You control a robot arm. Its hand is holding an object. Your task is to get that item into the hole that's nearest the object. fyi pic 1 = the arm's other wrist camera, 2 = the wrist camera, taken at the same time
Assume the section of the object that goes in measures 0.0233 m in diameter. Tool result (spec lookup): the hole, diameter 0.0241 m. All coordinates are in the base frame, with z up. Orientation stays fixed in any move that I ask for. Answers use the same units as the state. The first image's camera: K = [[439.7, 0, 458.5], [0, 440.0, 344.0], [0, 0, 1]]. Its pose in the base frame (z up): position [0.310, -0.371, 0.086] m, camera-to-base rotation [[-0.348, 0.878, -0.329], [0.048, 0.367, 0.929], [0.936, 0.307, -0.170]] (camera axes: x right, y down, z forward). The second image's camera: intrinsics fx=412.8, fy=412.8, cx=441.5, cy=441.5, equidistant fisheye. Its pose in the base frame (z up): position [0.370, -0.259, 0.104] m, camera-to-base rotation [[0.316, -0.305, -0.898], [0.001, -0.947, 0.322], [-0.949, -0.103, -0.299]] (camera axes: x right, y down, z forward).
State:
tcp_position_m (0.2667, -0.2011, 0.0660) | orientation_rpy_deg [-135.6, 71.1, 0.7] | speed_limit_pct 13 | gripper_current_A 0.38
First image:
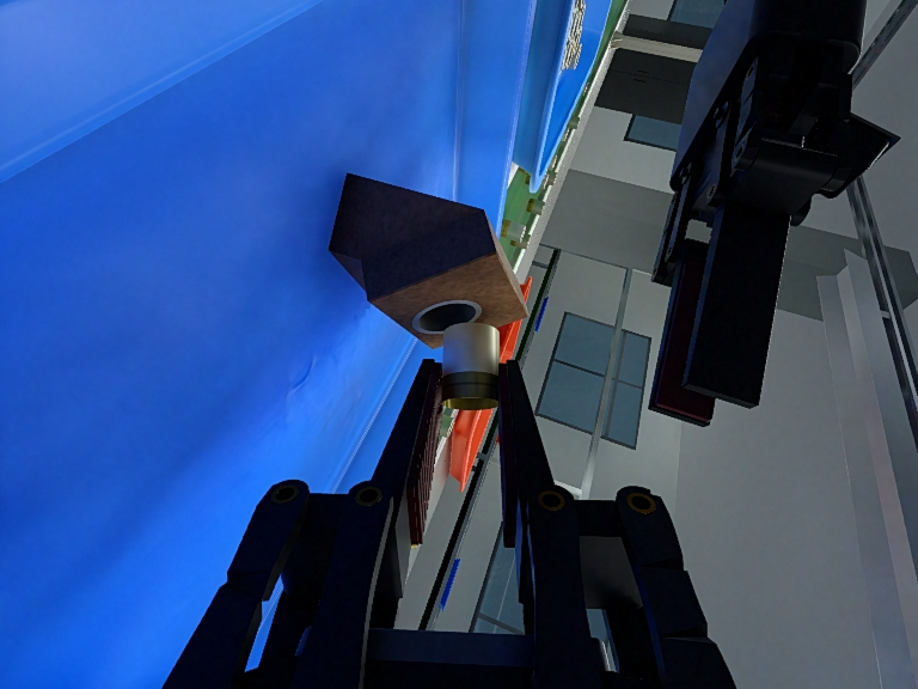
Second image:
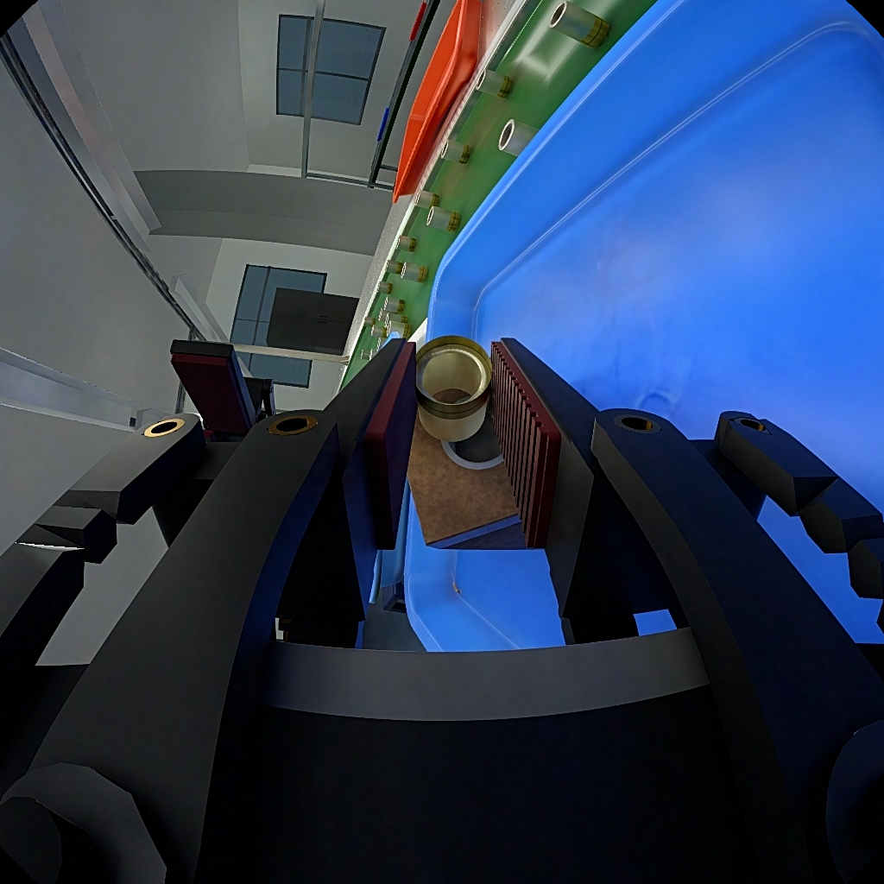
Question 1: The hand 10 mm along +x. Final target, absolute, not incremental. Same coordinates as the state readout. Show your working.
Now at (0.2667, -0.2011, 0.0660)
Move by (0.0100, 0.0000, 0.0000)
x: 0.2667 + 0.0100 = 0.2767
y: -0.2011 + 0.0000 = -0.2011
z: 0.0660 + 0.0000 = 0.0660
Answer: (0.2767, -0.2011, 0.0660)
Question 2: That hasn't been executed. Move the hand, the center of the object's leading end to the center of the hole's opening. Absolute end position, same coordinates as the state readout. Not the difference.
(0.2659, -0.2066, 0.0553)
